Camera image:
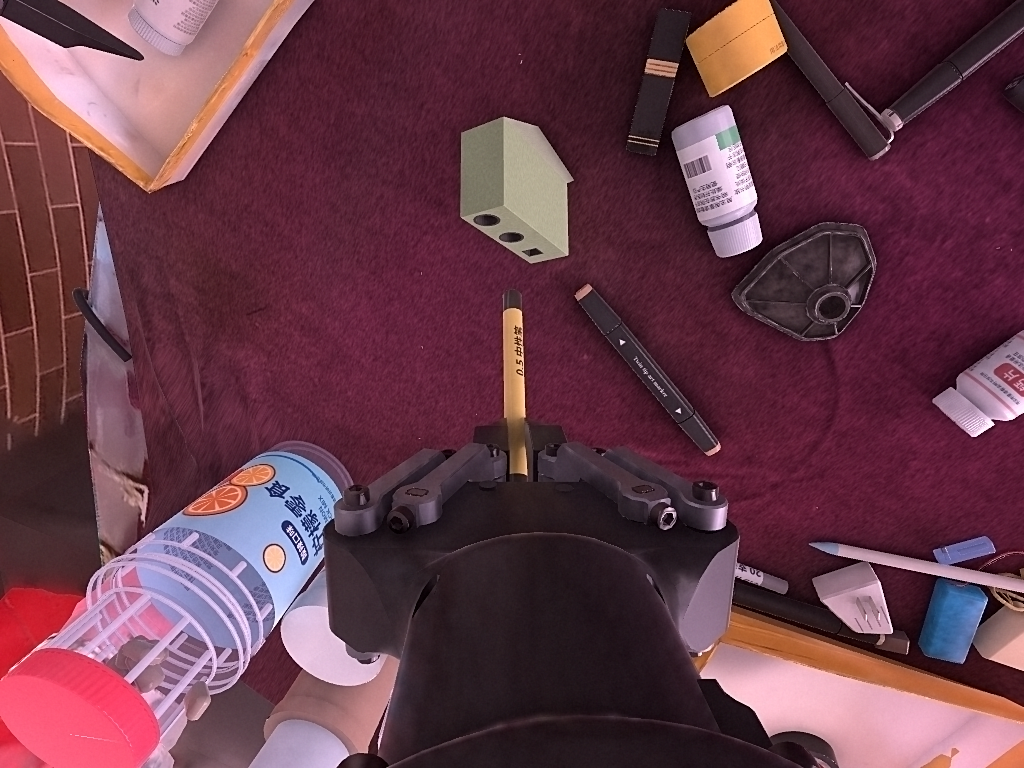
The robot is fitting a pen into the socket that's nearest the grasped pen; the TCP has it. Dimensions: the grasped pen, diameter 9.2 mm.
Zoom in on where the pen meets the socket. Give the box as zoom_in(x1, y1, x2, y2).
zoom_in(420, 220, 590, 390)
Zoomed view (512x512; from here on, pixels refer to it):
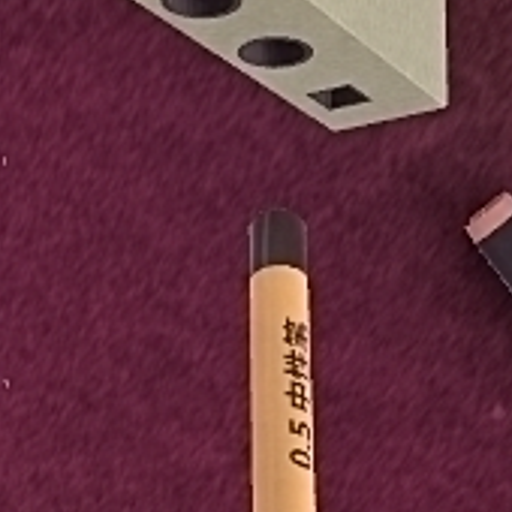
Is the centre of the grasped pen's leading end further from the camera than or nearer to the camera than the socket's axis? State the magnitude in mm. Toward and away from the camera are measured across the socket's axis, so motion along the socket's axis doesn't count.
5.6 mm nearer
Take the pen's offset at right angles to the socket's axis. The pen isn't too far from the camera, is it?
No, it isn't.
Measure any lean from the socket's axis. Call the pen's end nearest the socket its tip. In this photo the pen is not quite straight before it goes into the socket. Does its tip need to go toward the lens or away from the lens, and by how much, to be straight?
Toward the lens, 20°
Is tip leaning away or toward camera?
away
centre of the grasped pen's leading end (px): x=277, y=222
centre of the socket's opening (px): x=275, y=52
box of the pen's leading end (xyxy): [250, 205, 304, 239]
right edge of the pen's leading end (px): x=305, y=222
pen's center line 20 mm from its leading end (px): x=279, y=324
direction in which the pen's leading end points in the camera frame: [-0.02, -0.88, 0.47]
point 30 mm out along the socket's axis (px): x=276, y=222
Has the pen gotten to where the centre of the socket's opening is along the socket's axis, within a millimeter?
no
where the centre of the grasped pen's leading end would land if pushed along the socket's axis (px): x=276, y=38
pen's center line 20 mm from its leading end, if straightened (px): x=277, y=341
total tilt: 20°
